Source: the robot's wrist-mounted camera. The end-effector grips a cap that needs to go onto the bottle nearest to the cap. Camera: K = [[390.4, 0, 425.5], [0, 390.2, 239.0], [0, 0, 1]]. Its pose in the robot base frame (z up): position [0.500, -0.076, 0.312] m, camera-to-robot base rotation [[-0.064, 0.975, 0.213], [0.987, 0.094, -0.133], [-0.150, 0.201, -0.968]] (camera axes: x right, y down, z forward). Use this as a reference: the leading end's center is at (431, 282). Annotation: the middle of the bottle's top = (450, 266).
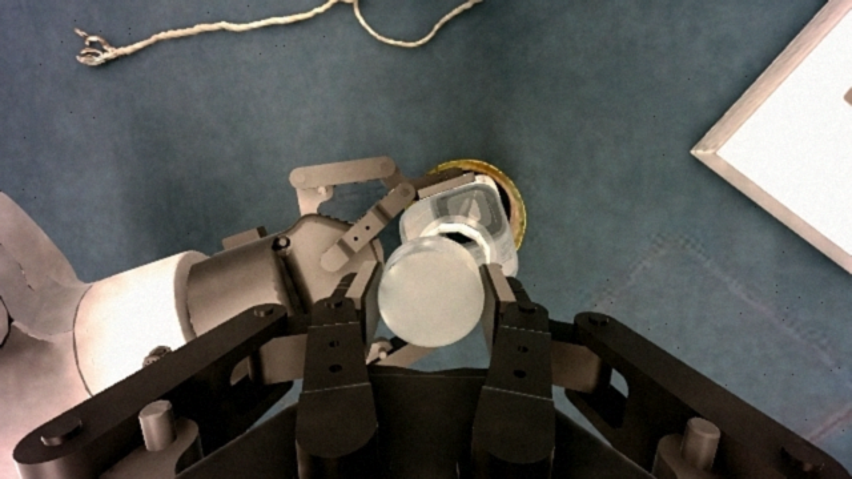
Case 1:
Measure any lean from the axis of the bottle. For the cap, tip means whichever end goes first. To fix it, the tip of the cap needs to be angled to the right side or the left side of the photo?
It needs to be angled to the right side.

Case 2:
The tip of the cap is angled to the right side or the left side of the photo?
It is angled to the left side.

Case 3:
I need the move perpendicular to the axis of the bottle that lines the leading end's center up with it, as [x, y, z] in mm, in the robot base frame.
[-4.3, 6.8, 0.0]

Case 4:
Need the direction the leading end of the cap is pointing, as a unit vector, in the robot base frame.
[-0.07, -0.12, -0.99]

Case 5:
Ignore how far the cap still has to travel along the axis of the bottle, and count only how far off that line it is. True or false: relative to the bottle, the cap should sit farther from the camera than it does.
False

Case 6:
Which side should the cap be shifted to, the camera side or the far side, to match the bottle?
The camera side, 6 mm.

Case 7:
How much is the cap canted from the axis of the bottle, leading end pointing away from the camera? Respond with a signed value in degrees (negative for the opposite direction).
-2.0

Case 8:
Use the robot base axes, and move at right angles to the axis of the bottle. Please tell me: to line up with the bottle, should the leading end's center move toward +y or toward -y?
+y

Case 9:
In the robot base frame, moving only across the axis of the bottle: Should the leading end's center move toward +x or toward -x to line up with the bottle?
-x
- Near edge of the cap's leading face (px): (448, 238)
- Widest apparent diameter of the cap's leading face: 98 px
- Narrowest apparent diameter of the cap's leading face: 90 px
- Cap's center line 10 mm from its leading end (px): (430, 292)
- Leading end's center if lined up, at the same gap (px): (448, 274)
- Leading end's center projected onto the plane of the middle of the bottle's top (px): (435, 274)
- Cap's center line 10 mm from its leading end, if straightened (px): (427, 290)
